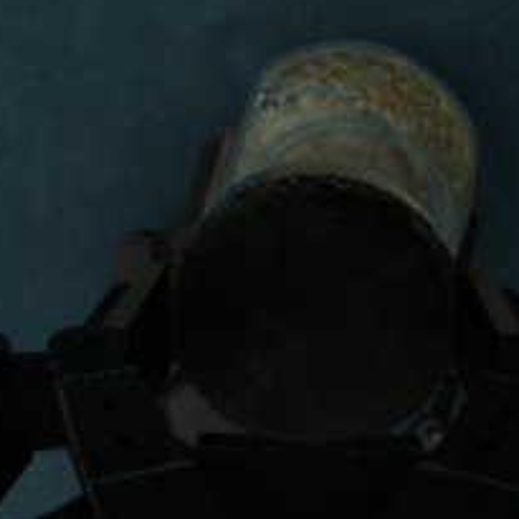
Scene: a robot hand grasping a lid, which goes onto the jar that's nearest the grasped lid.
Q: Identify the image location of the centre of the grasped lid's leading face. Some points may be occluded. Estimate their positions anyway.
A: [315, 296]

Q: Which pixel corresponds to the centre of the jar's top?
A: [346, 235]

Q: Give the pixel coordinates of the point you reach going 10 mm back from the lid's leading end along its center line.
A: [315, 311]

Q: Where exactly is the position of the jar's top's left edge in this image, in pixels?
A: [232, 238]

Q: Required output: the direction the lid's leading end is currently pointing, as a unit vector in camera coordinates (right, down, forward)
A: [-0.03, -0.14, 0.99]

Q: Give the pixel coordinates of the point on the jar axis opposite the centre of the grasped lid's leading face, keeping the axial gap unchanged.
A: [348, 265]

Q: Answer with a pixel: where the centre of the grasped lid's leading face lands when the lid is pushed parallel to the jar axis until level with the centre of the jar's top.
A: [316, 263]

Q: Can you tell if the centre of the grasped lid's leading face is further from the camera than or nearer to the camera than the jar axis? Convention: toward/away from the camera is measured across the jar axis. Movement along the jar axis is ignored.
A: Further

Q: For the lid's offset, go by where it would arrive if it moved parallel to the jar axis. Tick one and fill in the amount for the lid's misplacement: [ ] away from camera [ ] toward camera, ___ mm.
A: Away from camera, 7.5 mm

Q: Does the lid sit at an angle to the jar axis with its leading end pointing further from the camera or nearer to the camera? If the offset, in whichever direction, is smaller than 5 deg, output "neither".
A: neither

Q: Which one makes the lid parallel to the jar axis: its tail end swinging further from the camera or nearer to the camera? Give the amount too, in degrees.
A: Further, 2 deg
